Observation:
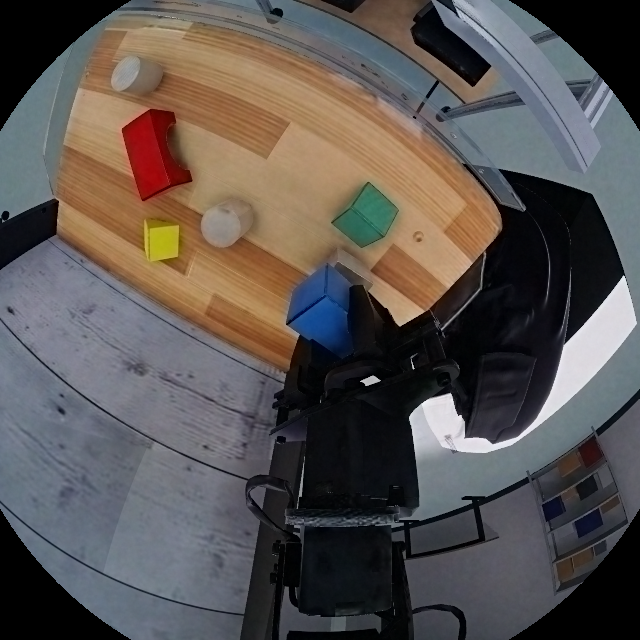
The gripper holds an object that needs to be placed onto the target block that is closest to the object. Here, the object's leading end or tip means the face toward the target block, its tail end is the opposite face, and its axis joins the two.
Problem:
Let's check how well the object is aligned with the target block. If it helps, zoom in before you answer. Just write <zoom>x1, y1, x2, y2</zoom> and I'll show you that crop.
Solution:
<zoom>250, 230, 400, 380</zoom>
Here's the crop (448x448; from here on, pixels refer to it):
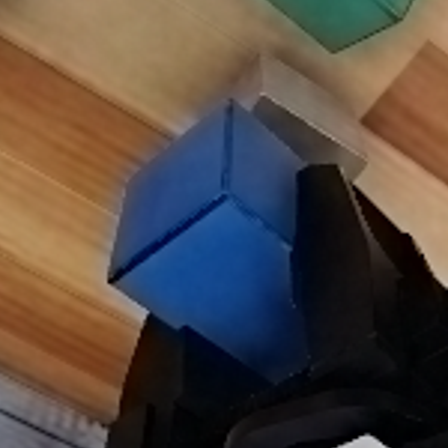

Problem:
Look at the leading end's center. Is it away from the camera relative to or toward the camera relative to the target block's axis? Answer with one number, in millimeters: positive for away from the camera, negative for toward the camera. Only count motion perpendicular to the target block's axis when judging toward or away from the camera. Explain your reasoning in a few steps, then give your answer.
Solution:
Leading end at (282, 227), target block at (279, 177)
Gap along the axis ≈ 18.0 mm
Pushed straight on, it lands at (279, 184)
Its miss has a component of 6.4 px away from the camera
Scale that way ≈ 3.91 px/mm
Offset = 6.4 / 3.91 = 1.6 mm
=> 1.6

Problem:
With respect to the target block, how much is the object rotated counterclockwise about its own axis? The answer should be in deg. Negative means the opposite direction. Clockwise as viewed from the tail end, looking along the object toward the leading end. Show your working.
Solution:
Across its leading end, its midline runs from (231, 261) to (336, 190)
Matched to the target block, that would run from (243, 268) to (324, 181)
So it's rolled about 13° clockwise
=> -13

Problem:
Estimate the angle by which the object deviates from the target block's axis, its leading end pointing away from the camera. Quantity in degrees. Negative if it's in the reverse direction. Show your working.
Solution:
Leading end at (282, 227)
20 mm back along its center line: (284, 298)
If it were straight, that would be at (284, 285)
The difference has a component of 13.7 px away from the camera
At about 4.33 px/mm, that's 13.7 / 4.33 = 3.2 mm
Its tail end leans asin(3.2 / 20) = 9° that way, so its leading end points toward the camera
=> -9

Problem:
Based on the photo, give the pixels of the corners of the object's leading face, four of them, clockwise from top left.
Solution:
(124, 179), (230, 92), (421, 270), (320, 329)

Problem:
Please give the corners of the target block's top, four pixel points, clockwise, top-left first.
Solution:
(260, 90), (373, 163), (294, 254), (186, 192)

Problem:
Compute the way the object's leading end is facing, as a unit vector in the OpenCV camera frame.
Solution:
[0.04, -0.70, 0.71]

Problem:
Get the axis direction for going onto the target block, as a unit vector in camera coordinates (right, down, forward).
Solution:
[0.05, -0.58, 0.81]

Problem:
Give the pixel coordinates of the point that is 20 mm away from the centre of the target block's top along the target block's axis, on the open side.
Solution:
(281, 225)

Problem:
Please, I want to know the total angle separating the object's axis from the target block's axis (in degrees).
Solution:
9 deg
